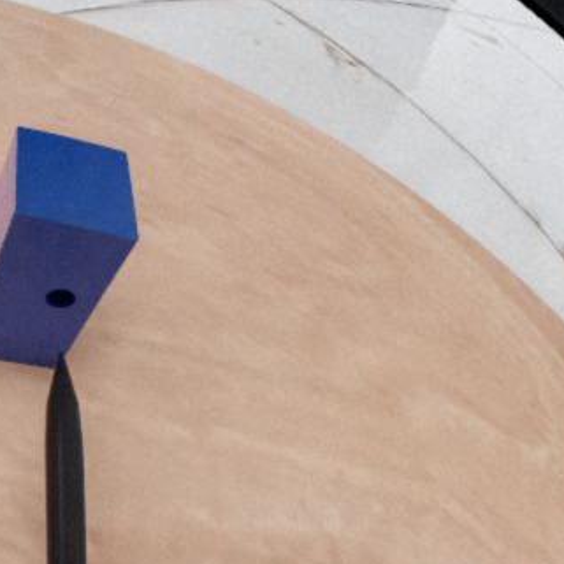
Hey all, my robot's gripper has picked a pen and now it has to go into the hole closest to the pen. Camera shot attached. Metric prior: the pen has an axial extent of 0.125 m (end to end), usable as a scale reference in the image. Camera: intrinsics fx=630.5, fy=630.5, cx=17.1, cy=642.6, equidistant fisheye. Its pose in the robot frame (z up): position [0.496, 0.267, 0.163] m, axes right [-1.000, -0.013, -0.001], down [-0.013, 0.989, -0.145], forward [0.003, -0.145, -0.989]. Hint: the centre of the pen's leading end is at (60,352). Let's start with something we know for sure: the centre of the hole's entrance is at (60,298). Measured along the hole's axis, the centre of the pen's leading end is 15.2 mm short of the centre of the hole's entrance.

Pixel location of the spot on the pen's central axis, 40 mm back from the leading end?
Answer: (65,514)
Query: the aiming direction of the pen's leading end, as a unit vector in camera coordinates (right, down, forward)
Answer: [-0.01, -1.00, 0.03]
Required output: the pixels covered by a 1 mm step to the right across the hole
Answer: 4.1
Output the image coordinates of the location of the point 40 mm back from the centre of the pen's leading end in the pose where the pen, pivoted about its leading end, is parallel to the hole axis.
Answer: (62,508)
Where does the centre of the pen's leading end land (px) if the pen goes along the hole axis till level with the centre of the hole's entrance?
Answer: (59,303)
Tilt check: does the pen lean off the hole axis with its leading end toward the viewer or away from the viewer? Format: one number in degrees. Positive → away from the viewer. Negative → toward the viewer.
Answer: -7
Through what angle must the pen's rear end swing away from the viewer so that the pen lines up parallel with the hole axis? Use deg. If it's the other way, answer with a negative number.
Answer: -7
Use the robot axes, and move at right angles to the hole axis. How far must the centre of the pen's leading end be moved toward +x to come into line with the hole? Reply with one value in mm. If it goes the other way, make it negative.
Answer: 0
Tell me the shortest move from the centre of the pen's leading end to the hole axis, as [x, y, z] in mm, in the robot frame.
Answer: [-0.1, 0.0, 1.8]
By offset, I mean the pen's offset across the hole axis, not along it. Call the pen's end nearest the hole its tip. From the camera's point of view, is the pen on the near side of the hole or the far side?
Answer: The far side.
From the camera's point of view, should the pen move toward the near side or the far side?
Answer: Toward the near side.
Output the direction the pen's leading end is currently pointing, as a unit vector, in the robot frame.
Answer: [0.02, -0.99, 0.12]
